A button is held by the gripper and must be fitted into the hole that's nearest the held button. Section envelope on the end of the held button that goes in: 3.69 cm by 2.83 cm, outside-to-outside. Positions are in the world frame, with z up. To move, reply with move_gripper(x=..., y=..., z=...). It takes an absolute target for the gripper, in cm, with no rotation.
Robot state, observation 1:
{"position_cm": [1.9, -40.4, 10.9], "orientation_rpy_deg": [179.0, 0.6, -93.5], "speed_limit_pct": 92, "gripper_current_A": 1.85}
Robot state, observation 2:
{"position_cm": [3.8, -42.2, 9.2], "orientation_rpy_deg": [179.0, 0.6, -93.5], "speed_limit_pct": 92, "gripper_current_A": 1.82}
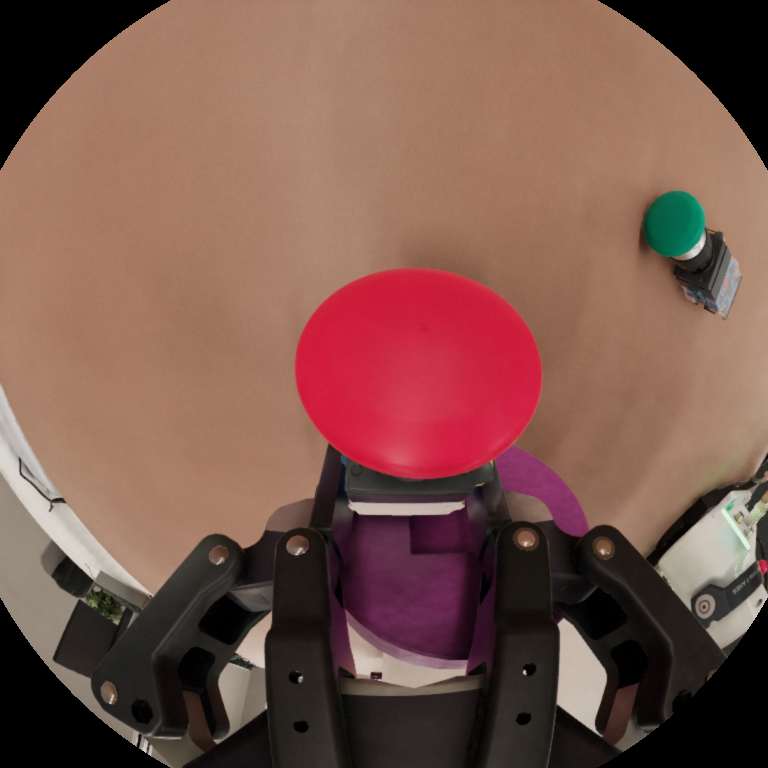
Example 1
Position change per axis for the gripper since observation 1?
[1.9, -1.8, -1.7]
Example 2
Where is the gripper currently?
[3.8, -42.2, 9.2]
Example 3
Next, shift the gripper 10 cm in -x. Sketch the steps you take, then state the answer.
Now at [3.8, -42.2, 9.2]
Move by [-10.0, 0.0, 0.0]
x: 3.8 - 10.0 = -6.2
y: -42.2 + 0.0 = -42.2
z: 9.2 + 0.0 = 9.2
Answer: move_gripper(x=-6.2, y=-42.2, z=9.2)
